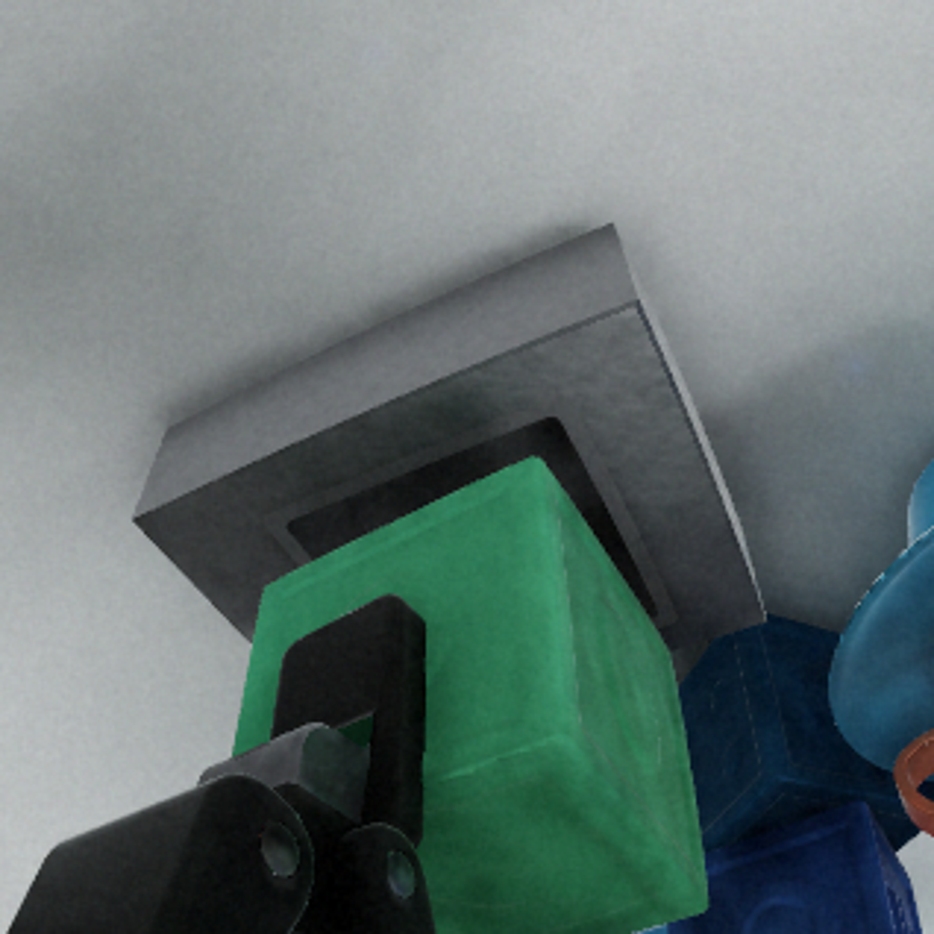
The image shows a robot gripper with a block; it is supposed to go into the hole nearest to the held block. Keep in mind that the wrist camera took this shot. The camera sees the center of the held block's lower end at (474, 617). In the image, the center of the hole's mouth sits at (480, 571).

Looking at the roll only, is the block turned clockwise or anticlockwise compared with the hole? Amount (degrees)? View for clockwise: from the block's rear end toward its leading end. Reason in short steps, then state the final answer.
Across its leading end, its midline runs from (350, 668) to (613, 558)
Matched to the hole, that would run from (344, 662) to (618, 566)
So it's rolled about 4° anticlockwise
=> Anticlockwise, 4°

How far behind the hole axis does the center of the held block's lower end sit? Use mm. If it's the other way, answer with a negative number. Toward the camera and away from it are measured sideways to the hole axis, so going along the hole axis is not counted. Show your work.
Leading end at (474, 617), hole at (480, 571)
Gap along the axis ≈ 20.6 mm
Pushed straight in, it lands at (474, 538)
Its miss has a component of 33.4 px toward the viewer
Scale that way ≈ 3.75 px/mm
Offset = 33.4 / 3.75 = 8.9 mm
=> -8.9

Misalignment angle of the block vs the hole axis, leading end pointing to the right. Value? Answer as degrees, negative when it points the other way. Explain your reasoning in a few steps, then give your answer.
Leading end at (474, 617)
50 mm back along its center line: (479, 870)
If it were straight, that would be at (470, 871)
The difference has a component of 9.0 px to the right
At about 6.94 px/mm, that's 9.0 / 6.94 = 1.3 mm
Its rear end leans asin(1.3 / 50) = 1° that way, so its leading end points to the left
=> -1
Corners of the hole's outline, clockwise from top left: (281, 524), (557, 413), (661, 617), (420, 691)
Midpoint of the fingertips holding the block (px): (464, 711)
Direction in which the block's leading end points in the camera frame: [0.06, -0.74, 0.66]
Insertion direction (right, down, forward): [0.09, -0.75, 0.66]
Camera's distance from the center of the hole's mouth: 18.9 cm
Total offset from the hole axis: 9.0 mm
